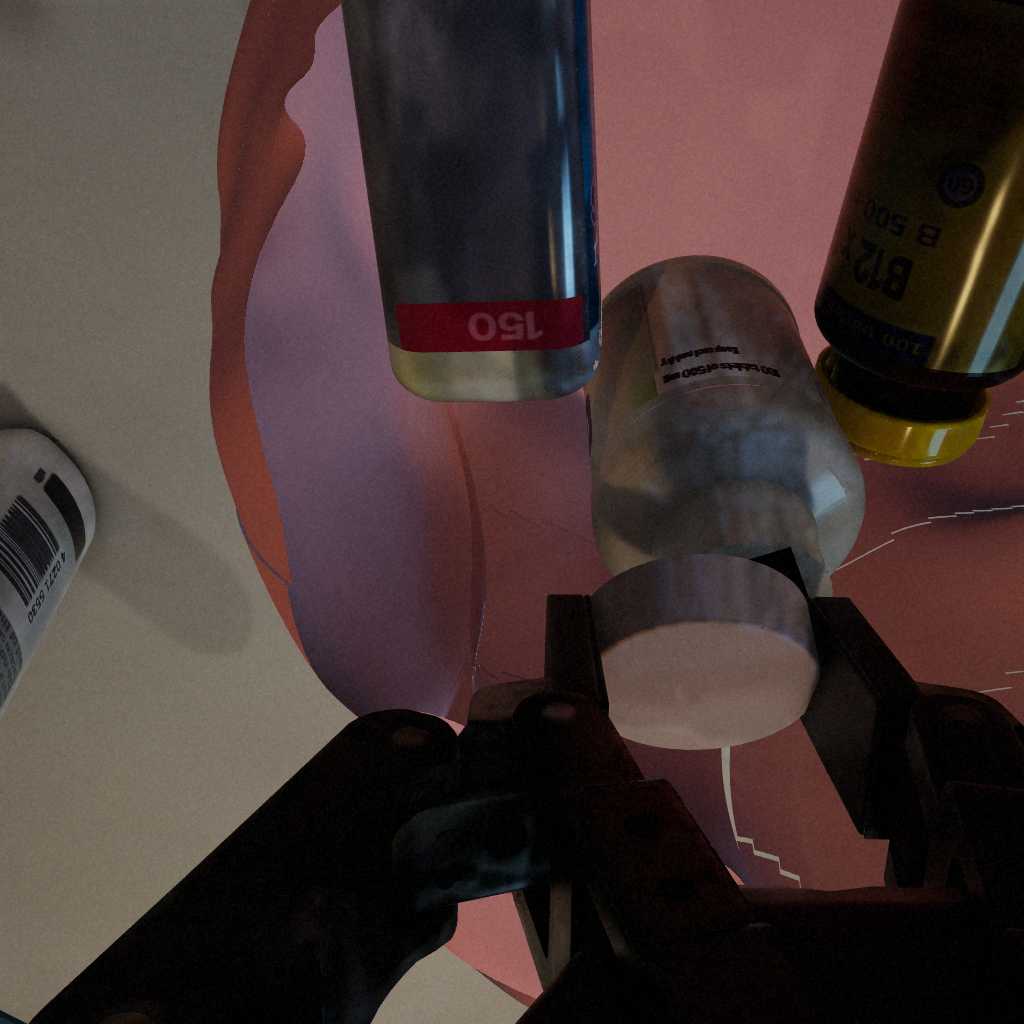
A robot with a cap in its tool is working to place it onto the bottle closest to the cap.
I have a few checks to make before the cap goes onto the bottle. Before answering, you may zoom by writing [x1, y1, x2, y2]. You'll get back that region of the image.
[420, 320, 970, 870]
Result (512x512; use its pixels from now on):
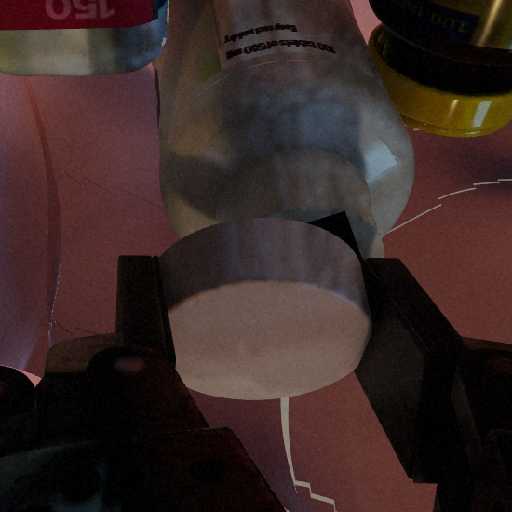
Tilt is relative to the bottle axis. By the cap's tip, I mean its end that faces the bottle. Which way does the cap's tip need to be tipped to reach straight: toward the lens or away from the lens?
Away from the lens, by 8°.
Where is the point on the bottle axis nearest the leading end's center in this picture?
(316, 307)
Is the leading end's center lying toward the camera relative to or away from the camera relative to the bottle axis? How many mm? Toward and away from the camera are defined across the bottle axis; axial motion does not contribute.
toward, 9 mm
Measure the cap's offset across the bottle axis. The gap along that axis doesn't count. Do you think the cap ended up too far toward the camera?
Yes
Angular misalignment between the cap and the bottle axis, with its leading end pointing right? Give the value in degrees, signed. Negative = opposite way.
4
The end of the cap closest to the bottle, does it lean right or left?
It leans right.
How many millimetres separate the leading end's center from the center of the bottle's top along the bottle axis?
12 mm
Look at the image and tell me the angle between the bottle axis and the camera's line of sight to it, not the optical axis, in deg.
45°
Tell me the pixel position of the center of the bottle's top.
(305, 264)
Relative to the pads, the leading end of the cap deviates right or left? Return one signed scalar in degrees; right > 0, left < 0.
2
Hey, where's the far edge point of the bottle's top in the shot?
(315, 315)
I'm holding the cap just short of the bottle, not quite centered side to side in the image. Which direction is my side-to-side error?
Leftward.
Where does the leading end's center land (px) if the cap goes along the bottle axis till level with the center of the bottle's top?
(246, 241)
